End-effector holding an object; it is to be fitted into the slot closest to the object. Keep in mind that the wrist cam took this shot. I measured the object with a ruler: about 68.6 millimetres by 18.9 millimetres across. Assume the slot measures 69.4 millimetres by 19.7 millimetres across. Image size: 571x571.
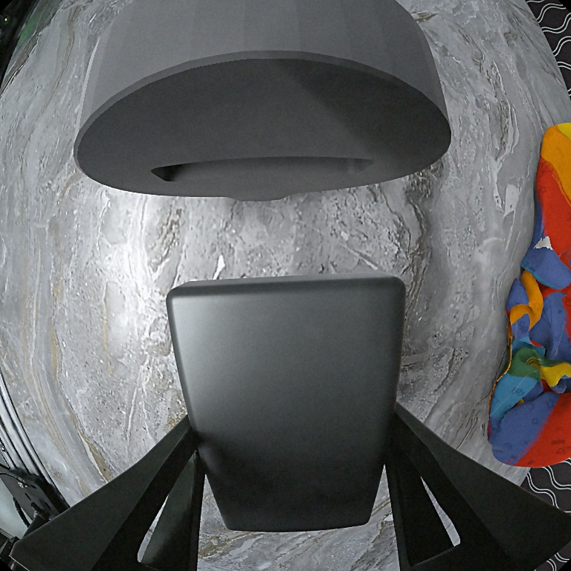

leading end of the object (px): [284, 278]
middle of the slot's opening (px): [263, 166]
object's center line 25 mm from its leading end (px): [288, 358]
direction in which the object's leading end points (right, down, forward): [-0.05, -0.98, -0.17]
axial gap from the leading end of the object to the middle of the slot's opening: 35.1 mm
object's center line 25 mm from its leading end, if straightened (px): [288, 359]
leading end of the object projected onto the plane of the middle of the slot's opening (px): [278, 157]
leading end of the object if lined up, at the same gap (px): [268, 275]
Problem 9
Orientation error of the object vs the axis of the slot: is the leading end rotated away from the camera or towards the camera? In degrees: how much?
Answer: 1 degree towards
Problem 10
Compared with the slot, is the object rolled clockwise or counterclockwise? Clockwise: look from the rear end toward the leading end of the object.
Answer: counterclockwise
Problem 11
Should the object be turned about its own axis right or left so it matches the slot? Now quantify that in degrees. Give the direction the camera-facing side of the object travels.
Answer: 6 degrees right
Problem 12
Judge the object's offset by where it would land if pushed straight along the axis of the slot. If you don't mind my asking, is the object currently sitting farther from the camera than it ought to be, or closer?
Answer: closer
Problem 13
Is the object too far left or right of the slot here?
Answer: right
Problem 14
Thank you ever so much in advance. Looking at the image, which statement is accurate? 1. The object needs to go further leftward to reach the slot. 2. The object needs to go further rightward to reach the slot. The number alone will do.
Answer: 1
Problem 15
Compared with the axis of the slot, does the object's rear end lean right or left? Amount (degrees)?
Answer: 0 degrees
